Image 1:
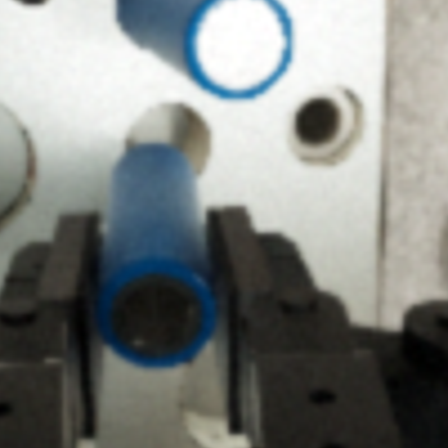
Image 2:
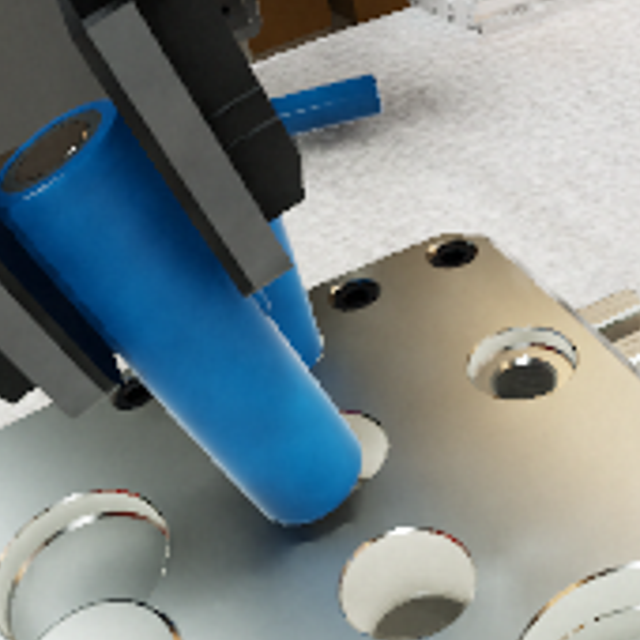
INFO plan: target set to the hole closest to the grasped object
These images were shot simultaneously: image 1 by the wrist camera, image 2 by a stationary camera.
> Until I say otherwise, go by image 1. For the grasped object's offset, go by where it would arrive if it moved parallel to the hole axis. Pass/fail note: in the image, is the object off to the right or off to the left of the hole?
Off to the left
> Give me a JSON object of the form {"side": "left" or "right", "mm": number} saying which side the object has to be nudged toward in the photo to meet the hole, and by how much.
{"side": "right", "mm": 4.2}
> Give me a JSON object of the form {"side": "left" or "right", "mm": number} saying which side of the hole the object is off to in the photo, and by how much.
{"side": "left", "mm": 4.2}
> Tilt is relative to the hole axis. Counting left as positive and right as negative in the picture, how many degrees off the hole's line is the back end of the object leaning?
14°
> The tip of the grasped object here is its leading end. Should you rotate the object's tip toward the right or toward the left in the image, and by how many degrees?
Toward the left, 14°
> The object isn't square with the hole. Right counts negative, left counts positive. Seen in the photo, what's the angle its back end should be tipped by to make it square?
-14°
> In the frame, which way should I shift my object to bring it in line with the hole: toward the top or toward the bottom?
top
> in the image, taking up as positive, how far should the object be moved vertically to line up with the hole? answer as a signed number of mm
+6.5 mm
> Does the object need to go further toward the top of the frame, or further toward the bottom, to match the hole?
Further toward the top
